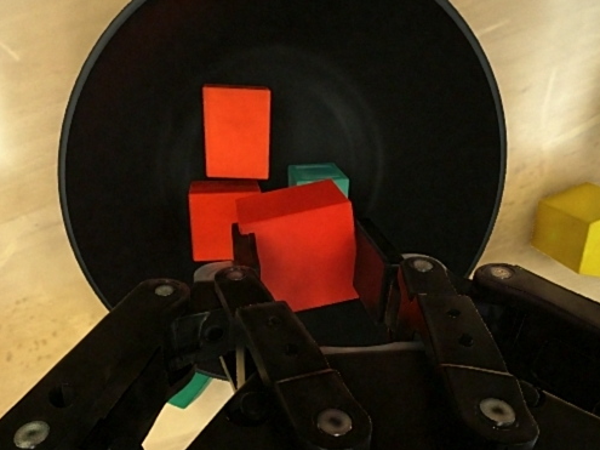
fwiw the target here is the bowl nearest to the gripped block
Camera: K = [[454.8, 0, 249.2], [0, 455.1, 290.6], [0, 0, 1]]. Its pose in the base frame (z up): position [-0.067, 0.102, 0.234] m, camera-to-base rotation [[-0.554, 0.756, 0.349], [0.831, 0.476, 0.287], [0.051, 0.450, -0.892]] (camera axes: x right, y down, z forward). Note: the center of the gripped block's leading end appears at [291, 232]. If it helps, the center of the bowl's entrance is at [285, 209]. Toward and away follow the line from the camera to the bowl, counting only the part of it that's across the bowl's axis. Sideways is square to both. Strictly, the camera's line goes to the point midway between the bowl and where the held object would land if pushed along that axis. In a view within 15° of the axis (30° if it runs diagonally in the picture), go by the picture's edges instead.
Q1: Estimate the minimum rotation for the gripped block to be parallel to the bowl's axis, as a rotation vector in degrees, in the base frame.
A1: [2, -1, 0]

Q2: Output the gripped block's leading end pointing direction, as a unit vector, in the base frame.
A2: [-0.02, -0.04, -1.00]

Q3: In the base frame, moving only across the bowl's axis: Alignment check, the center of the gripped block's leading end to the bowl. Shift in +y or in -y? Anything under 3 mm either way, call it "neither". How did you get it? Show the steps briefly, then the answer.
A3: Move right ≈ 1.3 mm, along [-0.84, 0.55, 0.00]
Move away from the camera ≈ -8.9 mm, along [0.55, 0.84, 0.00]
y: 1.3 × 0.55 + -8.9 × 0.84 = -6.8 mm
Answer: -y

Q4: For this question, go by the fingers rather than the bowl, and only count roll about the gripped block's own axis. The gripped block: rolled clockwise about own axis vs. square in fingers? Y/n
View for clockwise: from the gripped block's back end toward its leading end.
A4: no

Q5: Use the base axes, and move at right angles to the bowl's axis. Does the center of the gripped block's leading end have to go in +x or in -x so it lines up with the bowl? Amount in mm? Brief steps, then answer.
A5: Move right ≈ 1.3 mm, along [-0.84, 0.55, 0.00]
Move away from the camera ≈ -8.9 mm, along [0.55, 0.84, 0.00]
x: 1.3 × -0.84 + -8.9 × 0.55 = -6.0 mm
Answer: -x, 6.0 mm

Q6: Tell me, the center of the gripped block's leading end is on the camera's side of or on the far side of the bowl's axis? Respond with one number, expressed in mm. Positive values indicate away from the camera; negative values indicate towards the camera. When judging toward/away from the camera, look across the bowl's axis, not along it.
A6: 8.9

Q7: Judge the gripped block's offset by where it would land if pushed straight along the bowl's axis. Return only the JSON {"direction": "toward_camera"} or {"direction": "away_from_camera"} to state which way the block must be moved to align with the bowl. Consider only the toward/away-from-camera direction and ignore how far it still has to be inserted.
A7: {"direction": "toward_camera"}

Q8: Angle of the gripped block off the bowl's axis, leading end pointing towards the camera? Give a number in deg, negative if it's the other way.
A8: 3

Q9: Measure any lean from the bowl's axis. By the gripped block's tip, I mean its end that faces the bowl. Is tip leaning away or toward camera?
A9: toward

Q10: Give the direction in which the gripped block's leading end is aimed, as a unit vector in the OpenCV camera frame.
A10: [-0.07, -0.49, 0.87]

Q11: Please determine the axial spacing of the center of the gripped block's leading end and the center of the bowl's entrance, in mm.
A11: 1.3 mm

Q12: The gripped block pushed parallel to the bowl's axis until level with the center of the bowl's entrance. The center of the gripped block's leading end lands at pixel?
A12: [290, 231]

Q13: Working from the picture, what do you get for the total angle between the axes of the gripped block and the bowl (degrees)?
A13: 3°
